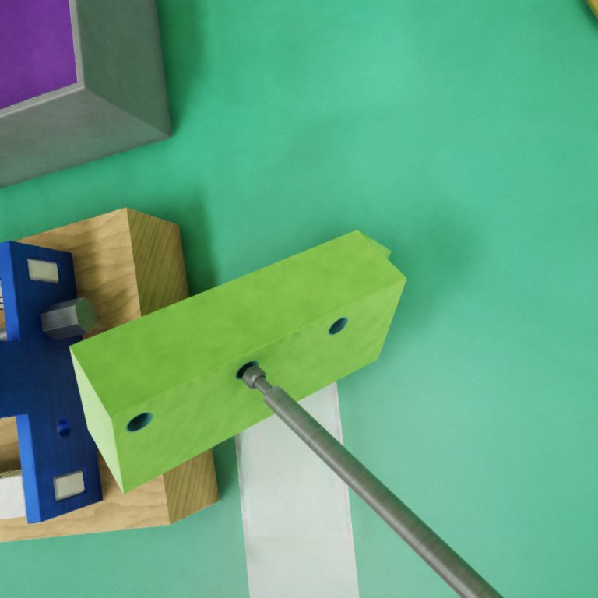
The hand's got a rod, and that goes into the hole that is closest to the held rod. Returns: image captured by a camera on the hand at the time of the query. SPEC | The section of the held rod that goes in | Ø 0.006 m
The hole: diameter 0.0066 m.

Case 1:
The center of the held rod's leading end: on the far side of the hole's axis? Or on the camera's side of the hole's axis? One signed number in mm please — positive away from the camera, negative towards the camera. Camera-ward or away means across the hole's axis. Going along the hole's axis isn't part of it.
-2
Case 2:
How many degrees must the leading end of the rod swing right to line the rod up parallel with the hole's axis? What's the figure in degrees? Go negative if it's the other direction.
8
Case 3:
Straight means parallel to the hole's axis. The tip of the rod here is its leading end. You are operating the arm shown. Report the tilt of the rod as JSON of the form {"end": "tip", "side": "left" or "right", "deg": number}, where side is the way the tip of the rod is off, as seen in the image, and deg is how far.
{"end": "tip", "side": "left", "deg": 8}
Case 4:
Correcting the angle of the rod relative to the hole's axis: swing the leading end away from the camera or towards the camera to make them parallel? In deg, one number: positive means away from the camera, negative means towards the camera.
-7
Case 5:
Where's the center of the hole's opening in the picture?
(247, 370)
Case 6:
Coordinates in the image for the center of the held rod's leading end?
(249, 372)
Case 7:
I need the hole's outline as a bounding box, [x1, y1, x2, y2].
[236, 361, 257, 378]
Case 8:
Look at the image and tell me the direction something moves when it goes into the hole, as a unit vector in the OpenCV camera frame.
[-0.57, -0.66, 0.49]
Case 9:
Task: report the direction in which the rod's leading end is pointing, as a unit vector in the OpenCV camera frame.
[-0.64, -0.51, 0.58]
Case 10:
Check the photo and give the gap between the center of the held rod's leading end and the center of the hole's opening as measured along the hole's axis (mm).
2 mm
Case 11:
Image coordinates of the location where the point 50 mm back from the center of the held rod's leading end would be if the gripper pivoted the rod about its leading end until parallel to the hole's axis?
(363, 524)
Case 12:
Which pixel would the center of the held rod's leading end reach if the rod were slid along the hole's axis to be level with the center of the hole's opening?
(245, 367)
